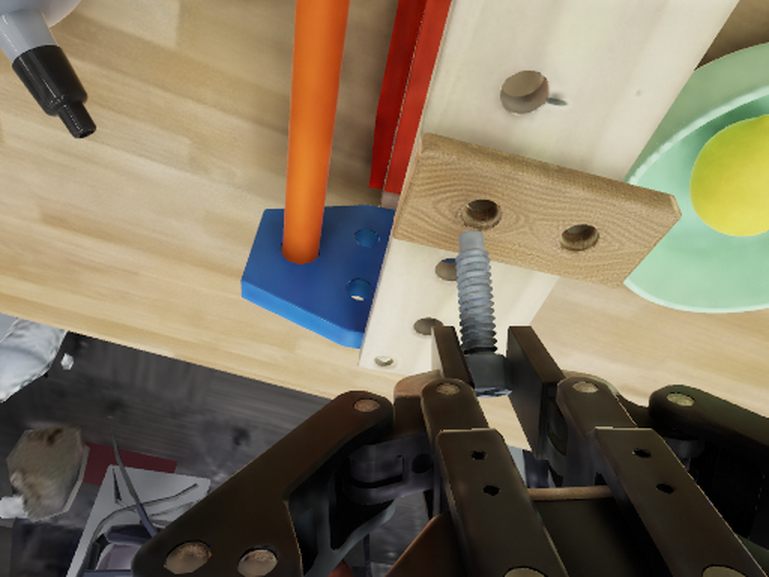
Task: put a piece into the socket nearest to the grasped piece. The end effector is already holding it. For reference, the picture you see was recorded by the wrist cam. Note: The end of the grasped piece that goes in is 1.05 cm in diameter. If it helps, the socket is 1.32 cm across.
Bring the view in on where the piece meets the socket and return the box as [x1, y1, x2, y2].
[350, 170, 560, 380]
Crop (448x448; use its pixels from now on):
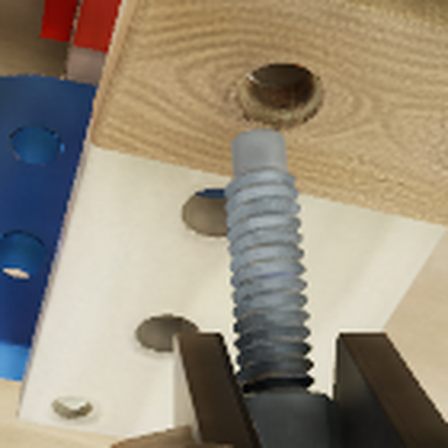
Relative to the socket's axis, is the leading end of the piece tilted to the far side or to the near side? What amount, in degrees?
near side, 20°
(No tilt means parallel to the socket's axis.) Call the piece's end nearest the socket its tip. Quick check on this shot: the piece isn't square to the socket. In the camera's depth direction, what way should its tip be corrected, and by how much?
Away from the camera, 20°
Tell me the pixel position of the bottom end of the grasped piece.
(257, 139)
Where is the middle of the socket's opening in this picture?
(279, 97)
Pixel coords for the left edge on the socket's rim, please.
(237, 99)
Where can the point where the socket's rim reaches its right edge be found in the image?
(322, 94)
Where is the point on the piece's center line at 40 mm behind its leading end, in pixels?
(276, 391)
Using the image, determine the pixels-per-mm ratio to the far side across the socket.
4.7
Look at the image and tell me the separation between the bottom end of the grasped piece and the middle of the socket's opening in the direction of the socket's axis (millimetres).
9.0 mm
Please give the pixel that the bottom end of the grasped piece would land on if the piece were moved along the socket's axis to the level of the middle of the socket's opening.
(256, 99)
